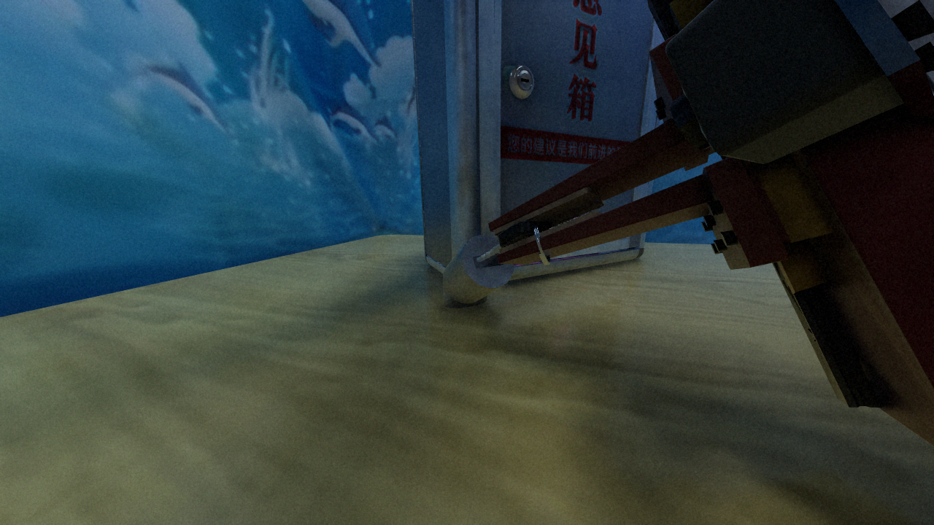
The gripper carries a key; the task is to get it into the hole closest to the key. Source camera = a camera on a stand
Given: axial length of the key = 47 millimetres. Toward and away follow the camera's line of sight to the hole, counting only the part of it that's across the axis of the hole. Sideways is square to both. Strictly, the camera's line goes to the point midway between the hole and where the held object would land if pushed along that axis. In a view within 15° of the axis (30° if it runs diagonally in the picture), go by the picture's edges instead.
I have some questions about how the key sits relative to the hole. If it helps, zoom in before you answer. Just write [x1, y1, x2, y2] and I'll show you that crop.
[420, 170, 580, 330]
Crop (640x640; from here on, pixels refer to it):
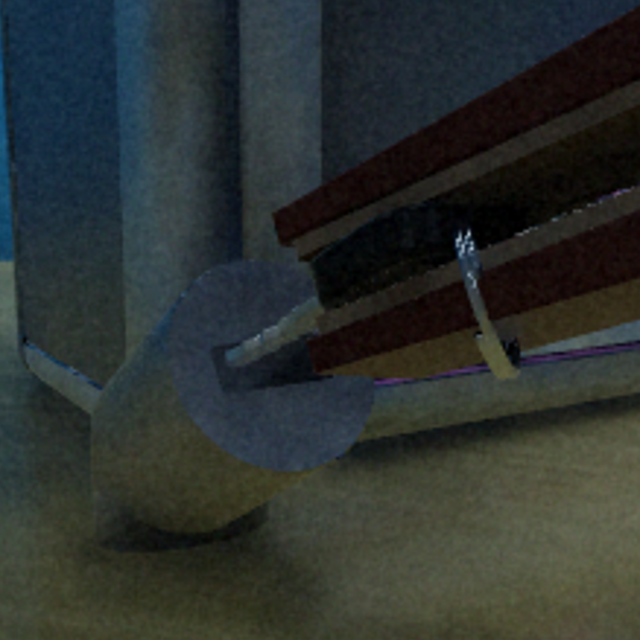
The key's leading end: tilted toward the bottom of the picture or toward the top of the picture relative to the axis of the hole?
Up
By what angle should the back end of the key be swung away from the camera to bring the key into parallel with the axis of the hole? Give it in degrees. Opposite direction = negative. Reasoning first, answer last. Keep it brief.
If it were straight, the key would be seen about 31° from end-on
It's seen about 40° from end-on
Its back end leans 40 - 31 = 9° further from the camera, so its leading end points nearer to the camera
Final answer: -9
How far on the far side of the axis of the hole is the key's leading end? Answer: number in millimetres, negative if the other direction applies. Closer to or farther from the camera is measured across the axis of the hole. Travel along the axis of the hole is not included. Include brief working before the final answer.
Leading end at (228, 362), hole at (274, 362)
Gap along the axis ≈ 2.6 mm
Pushed straight in, it lands at (221, 369)
Its miss has a component of 44.5 px nearer to the camera
Scale that way ≈ 6.48 px/mm
Offset = 44.5 / 6.48 = 6.9 mm
Final answer: -6.9
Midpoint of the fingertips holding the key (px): (356, 299)
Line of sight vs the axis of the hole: 33 deg
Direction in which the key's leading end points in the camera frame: [-0.53, 0.30, 0.79]
